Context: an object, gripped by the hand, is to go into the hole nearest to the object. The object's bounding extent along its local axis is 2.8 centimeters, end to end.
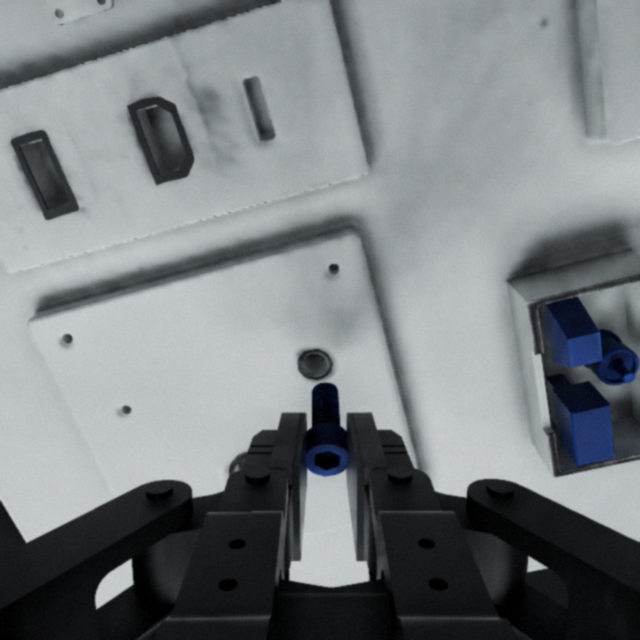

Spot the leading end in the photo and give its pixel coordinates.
(324, 391)

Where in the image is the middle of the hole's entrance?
(314, 364)

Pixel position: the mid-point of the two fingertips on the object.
(327, 456)

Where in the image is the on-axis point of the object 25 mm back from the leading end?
(327, 452)

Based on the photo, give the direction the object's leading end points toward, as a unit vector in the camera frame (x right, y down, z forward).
[-0.02, -0.56, 0.83]

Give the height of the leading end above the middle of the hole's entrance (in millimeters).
14.9 mm

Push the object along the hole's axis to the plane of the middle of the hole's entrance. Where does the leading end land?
(324, 369)

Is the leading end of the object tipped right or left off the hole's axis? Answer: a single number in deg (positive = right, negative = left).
-1

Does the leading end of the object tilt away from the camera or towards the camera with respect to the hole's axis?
Towards

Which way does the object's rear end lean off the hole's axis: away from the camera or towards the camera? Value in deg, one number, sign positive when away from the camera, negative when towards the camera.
12

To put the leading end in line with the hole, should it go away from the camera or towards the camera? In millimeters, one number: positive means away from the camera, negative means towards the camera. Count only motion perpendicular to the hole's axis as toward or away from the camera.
-1.6

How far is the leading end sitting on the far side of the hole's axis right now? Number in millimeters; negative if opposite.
1.6
